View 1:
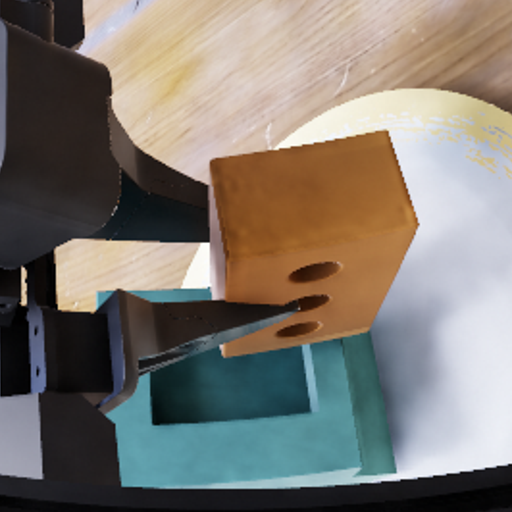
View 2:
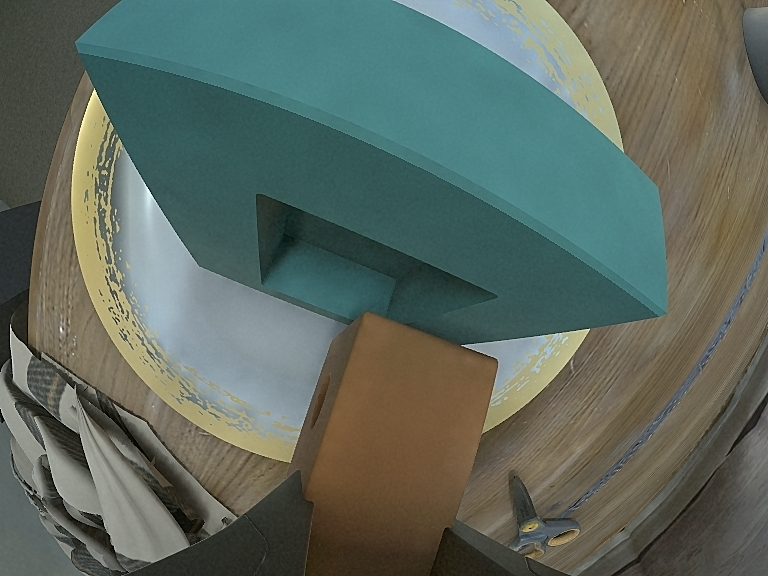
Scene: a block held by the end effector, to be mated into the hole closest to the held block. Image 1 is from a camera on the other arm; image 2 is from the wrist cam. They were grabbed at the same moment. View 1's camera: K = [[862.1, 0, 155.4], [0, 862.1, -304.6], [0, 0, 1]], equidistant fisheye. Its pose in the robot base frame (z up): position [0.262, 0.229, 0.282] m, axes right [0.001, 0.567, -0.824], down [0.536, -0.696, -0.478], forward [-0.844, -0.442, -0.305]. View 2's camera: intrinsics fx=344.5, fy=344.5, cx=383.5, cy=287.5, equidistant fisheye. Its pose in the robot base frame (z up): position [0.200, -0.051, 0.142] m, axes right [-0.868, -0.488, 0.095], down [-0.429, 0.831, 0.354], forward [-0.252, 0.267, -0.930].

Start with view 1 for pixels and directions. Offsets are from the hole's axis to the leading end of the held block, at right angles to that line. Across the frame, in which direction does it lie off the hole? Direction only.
right

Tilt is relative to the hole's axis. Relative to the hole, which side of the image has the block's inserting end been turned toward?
Right

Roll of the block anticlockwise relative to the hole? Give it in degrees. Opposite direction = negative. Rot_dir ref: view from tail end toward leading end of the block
4

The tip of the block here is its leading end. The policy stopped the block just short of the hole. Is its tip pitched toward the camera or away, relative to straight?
Its tip is pitched away from the camera.

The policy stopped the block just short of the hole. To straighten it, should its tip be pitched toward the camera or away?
Its tip should be pitched toward the camera.

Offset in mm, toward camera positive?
-30.5 mm

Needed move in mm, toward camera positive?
30.5 mm

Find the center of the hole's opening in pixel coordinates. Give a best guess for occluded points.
(231, 373)

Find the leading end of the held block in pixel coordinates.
(288, 306)

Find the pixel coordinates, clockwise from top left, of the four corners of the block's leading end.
(209, 278), (348, 255), (368, 332), (222, 358)

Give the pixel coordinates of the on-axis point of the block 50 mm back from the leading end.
(299, 258)

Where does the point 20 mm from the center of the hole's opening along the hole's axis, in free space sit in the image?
(235, 358)

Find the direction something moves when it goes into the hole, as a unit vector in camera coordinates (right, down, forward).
[0.01, 0.88, 0.48]

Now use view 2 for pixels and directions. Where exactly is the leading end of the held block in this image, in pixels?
(399, 347)

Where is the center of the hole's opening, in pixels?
(342, 289)

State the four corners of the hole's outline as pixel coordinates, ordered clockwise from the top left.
(255, 191), (500, 296), (380, 330), (261, 284)

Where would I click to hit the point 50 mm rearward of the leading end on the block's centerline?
(347, 512)

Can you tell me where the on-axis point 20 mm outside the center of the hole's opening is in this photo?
(311, 379)

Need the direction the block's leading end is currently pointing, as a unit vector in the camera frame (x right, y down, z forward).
[0.29, -0.89, 0.34]

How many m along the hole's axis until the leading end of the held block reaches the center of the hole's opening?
0.0041 m

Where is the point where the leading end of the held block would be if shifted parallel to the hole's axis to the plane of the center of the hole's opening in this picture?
(403, 334)

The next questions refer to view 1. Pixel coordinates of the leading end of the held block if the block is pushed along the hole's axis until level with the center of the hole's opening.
(286, 310)

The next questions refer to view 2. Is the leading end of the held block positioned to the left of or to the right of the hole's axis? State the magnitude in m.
right, 0.0176 m
